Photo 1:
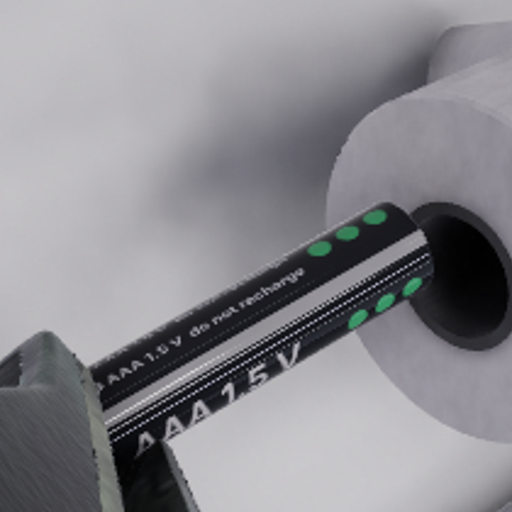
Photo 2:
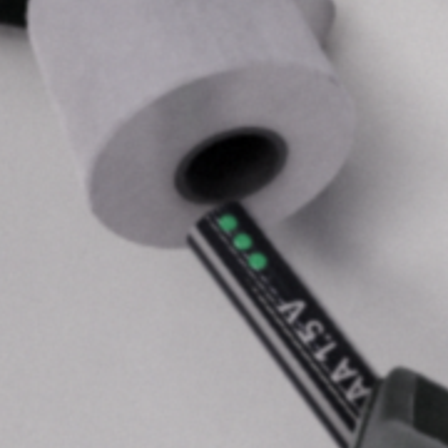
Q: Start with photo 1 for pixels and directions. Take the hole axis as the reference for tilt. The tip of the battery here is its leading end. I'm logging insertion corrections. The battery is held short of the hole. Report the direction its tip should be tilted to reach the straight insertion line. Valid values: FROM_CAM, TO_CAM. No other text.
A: FROM_CAM
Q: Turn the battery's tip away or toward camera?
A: away
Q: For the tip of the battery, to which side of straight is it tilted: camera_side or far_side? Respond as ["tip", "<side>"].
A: ["tip", "camera_side"]
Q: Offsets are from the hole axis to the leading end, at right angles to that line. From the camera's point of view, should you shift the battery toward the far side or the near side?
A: The far side
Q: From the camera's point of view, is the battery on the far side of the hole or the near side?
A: The near side
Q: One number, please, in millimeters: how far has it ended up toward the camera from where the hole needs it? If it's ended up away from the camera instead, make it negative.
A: +2.1 mm
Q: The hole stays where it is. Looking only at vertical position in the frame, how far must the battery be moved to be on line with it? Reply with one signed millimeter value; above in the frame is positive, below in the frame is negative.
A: -5.8 mm
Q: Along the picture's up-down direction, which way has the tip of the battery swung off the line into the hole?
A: Upward
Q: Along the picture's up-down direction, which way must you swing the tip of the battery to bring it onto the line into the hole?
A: Downward
